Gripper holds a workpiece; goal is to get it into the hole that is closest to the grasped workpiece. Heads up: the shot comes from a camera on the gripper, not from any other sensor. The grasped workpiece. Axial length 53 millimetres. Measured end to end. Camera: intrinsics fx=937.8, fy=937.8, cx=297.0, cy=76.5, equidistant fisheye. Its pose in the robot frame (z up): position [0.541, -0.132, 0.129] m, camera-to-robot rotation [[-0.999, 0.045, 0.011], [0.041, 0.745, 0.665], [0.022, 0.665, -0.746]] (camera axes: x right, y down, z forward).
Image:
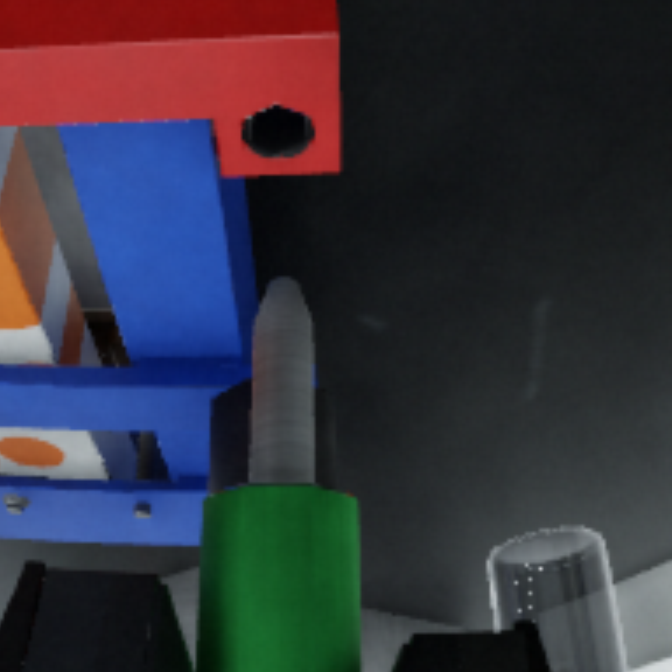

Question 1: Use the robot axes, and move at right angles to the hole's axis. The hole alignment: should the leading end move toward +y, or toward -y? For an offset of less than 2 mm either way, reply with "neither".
+y

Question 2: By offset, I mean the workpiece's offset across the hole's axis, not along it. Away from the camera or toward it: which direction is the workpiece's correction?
Away from the camera.

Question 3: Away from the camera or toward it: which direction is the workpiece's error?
Toward the camera.

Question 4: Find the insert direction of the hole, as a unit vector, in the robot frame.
[0.00, 0.00, -1.00]

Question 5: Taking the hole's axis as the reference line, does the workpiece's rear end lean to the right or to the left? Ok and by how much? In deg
left, 1°

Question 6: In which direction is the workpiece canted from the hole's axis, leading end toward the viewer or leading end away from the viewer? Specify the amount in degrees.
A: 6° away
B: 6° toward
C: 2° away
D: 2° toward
B

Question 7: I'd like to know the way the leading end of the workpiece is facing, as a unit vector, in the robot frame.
[-0.03, -0.11, -0.99]
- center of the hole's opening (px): (277, 134)
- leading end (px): (283, 282)
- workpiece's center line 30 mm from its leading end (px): (280, 562)
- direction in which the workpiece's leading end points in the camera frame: [0.00, -0.74, 0.67]
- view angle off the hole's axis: 45°
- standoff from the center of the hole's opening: 26.6 mm
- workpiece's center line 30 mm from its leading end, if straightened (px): (288, 552)
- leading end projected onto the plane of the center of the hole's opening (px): (281, 108)
